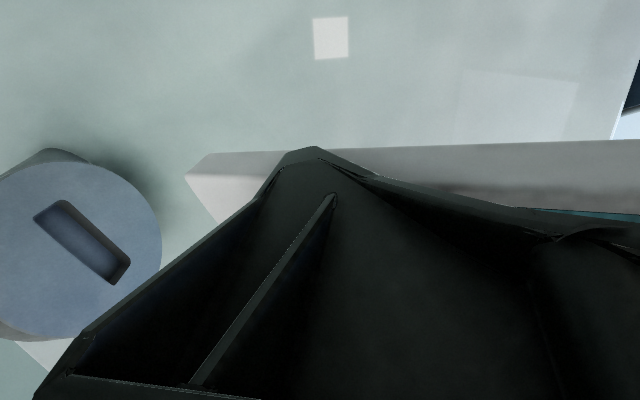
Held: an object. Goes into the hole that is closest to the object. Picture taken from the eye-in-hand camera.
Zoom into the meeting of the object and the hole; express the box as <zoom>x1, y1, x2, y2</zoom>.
<zoom>0, 0, 390, 390</zoom>
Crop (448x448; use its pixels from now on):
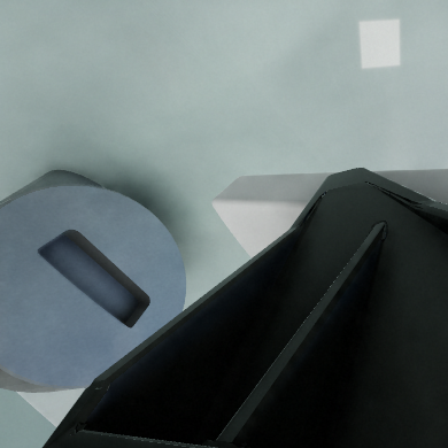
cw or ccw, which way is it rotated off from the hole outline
ccw
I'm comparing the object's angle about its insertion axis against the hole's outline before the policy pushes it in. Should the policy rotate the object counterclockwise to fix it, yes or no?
No.
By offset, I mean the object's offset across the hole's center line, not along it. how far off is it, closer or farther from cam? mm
farther, 4.1 mm
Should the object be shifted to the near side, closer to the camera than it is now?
Yes
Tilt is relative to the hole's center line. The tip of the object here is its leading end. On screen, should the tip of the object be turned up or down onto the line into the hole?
down
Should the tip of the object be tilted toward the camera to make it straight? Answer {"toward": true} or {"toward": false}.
{"toward": true}
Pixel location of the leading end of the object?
[258, 237]
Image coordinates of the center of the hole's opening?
[101, 279]
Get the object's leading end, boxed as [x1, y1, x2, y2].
[207, 176, 296, 289]
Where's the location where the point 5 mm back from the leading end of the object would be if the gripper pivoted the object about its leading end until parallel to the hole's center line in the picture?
[267, 234]
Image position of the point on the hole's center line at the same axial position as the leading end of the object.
[251, 237]
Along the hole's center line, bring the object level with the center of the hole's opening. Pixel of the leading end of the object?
[110, 278]
